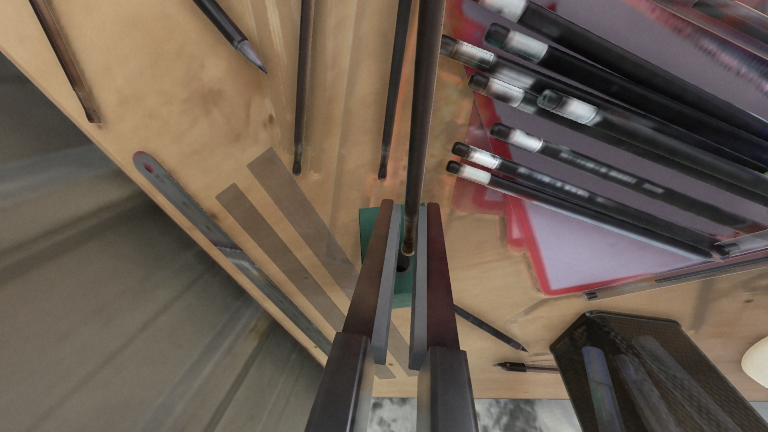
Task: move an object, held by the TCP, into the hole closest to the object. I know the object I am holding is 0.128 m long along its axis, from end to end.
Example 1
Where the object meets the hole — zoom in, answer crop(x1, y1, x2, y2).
crop(360, 190, 470, 300)
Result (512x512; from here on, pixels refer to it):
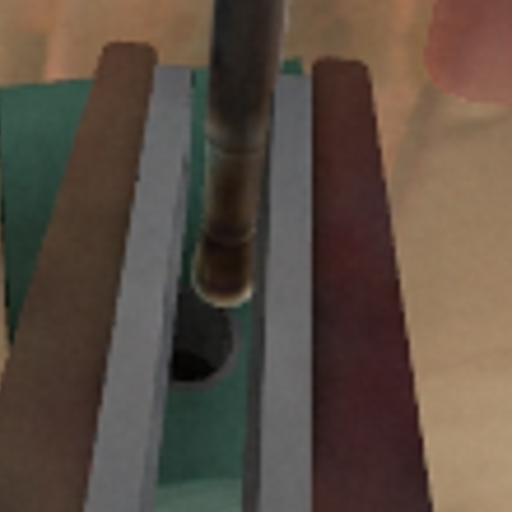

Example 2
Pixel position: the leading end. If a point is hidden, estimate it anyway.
[223, 282]

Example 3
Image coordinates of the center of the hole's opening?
[187, 336]

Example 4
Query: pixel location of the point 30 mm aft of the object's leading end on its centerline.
[249, 22]

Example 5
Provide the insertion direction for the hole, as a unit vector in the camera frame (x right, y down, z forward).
[0.02, 0.53, 0.85]

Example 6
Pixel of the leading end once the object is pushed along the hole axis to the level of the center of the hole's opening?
[216, 320]

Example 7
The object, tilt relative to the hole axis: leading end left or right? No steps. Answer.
right

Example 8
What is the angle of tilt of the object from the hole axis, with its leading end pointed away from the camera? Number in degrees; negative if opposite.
-17.4

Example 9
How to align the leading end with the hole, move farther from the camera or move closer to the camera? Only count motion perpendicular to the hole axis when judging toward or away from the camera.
closer

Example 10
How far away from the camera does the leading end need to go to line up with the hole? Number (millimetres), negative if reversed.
-2.3
